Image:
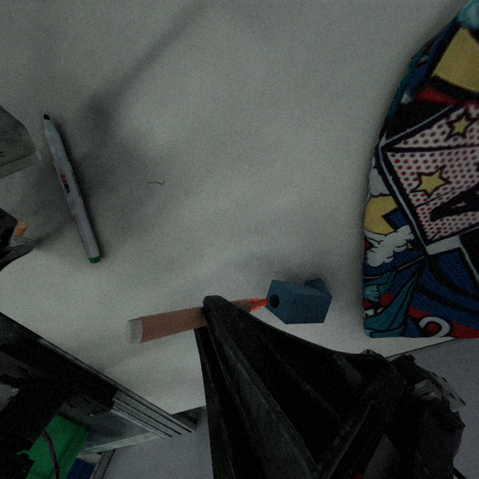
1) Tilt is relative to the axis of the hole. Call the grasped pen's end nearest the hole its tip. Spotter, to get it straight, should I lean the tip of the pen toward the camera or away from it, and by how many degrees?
Toward the camera, 6°
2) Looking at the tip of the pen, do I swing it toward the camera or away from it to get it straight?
Toward
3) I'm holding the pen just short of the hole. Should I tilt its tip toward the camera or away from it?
Toward the camera.
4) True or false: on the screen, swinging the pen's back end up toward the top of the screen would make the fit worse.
False
